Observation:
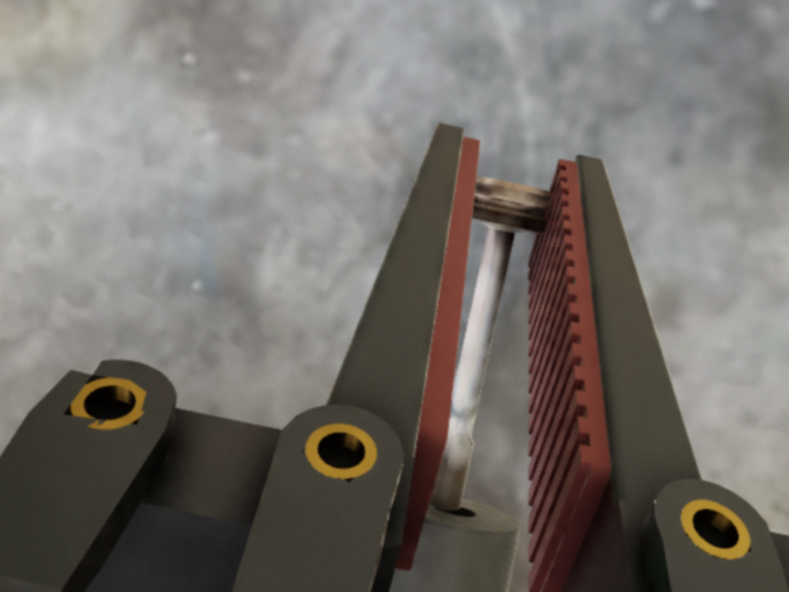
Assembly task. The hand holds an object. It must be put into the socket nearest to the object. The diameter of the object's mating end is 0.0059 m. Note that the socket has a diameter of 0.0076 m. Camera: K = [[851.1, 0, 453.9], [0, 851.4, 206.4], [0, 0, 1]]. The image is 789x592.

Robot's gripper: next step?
Swing the object's rear end 7° farther from the camera, pivoting on its leading end. Move the object 2.1 mm right and 4.5 mm farther from the camera. Then guide it straight in.

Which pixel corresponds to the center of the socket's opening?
(454, 510)

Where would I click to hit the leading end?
(443, 503)

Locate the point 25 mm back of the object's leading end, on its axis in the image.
(474, 358)

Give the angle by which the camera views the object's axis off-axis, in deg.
71

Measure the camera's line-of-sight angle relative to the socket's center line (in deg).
78

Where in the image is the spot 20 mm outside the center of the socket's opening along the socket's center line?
(477, 395)

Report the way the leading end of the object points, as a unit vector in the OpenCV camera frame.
[-0.21, 0.98, 0.00]

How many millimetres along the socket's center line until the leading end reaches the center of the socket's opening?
1.6 mm

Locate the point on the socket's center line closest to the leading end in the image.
(456, 500)

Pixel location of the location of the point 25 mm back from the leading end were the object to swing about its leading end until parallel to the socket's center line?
(472, 356)

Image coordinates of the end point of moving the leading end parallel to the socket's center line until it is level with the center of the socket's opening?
(441, 513)
